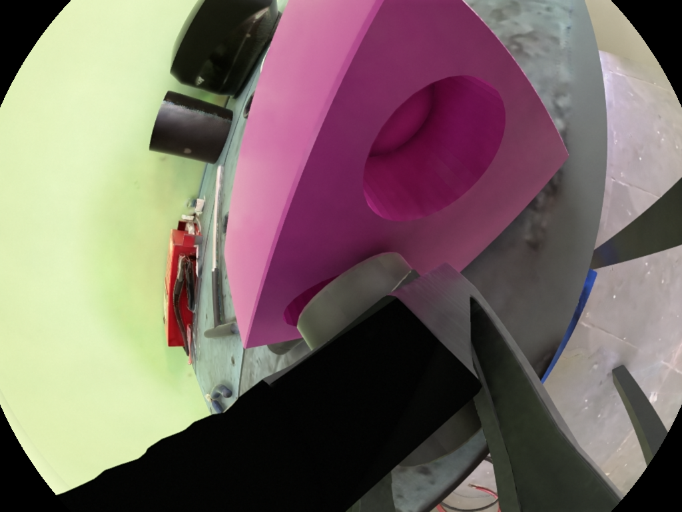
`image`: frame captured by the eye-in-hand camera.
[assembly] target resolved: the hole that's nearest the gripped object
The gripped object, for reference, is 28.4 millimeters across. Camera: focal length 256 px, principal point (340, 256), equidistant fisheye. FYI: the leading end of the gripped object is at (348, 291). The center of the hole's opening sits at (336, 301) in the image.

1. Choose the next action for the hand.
Swing the gripped object's back end 11° to the left and 7° toward the viewer, pivoting on its leading end. Move the gripped object 0.004 m to the left and 0.013 m away from the viewer. Then push it straight in.
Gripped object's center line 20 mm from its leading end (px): (401, 362)
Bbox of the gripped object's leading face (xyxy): [294, 248, 398, 327]
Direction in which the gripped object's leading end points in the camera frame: [-0.56, -0.74, 0.37]
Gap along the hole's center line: 0.004 m
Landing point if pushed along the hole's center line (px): (342, 277)
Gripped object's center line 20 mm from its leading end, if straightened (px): (386, 372)
